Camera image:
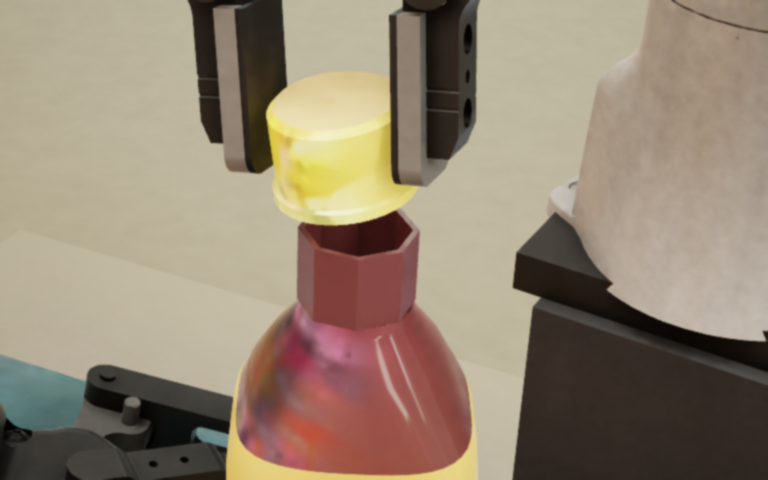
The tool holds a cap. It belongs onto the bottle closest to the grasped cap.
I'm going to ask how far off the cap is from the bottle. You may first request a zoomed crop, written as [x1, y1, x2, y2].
[220, 60, 480, 320]
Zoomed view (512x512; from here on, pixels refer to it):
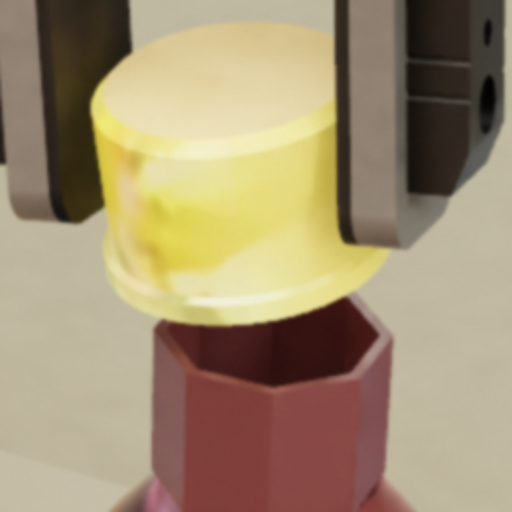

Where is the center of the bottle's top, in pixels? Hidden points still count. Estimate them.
(273, 330)

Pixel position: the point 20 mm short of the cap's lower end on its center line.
(228, 98)

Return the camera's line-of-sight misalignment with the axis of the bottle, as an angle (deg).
59.4°

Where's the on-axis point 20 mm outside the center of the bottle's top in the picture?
(279, 178)

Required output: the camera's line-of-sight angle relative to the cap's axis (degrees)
58.7°

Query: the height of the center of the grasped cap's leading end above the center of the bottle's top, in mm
10 mm

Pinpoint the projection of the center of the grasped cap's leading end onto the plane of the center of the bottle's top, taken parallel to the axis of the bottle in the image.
(246, 325)

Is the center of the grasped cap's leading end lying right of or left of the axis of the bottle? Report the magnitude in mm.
Left, 3 mm

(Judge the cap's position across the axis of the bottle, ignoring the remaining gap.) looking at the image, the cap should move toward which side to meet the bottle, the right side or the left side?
the right side

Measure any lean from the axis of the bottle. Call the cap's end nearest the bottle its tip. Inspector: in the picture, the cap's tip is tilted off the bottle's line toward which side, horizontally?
Right

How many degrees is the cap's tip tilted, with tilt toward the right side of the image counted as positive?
8.5°

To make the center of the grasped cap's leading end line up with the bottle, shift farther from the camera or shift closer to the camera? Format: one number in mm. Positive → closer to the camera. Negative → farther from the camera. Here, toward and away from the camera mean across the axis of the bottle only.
1

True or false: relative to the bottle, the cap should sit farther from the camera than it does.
False

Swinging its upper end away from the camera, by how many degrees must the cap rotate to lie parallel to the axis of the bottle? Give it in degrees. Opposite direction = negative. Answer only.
2.8
